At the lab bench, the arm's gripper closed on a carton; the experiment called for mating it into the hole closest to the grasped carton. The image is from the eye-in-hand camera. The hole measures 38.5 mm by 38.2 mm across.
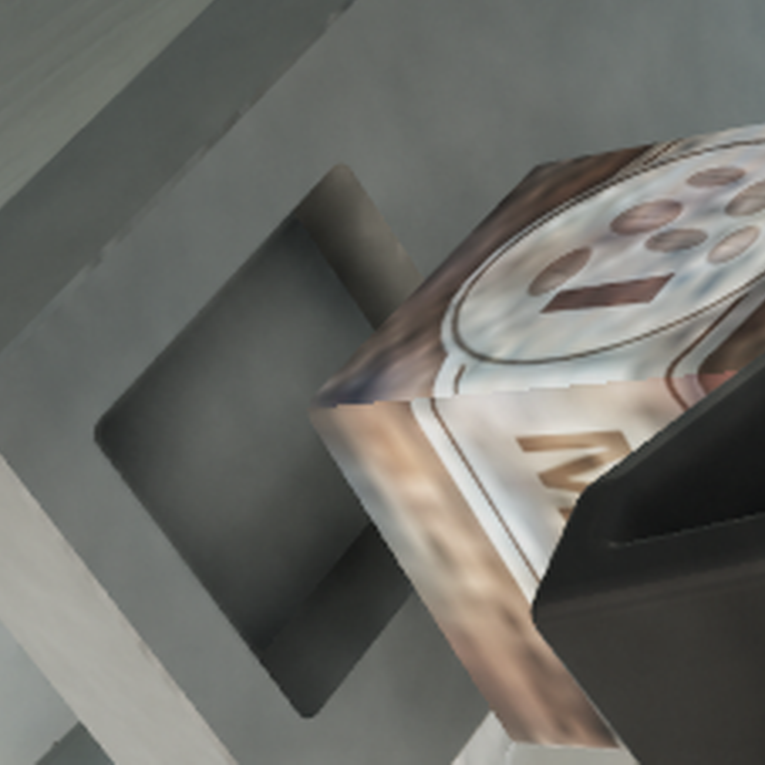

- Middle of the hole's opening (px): (325, 436)
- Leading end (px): (531, 444)
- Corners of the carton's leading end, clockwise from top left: (544, 156), (729, 476), (518, 752), (301, 407)
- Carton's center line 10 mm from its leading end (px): (609, 439)
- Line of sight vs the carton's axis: 43.6 degrees
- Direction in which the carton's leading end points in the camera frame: [-0.67, 0.18, 0.71]
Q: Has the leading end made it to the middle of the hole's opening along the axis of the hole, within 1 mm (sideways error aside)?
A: No
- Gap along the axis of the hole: 24.2 mm
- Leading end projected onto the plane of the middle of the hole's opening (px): (363, 426)
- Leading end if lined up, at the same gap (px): (492, 456)
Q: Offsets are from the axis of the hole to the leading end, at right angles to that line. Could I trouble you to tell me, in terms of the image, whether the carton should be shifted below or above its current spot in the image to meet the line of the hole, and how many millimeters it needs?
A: Below, 1.4 mm
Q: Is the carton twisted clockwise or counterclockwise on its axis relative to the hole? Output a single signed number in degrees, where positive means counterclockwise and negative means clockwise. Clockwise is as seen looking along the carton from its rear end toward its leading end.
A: -5.7
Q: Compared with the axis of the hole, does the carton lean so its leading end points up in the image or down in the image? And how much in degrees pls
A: Down, 6.7 degrees
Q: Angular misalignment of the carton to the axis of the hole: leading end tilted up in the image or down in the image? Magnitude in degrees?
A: Down, 6.7 degrees
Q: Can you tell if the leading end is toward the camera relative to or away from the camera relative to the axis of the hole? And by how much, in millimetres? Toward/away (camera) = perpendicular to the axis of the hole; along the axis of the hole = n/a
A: Away, 4.6 mm
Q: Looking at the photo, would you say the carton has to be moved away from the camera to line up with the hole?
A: No
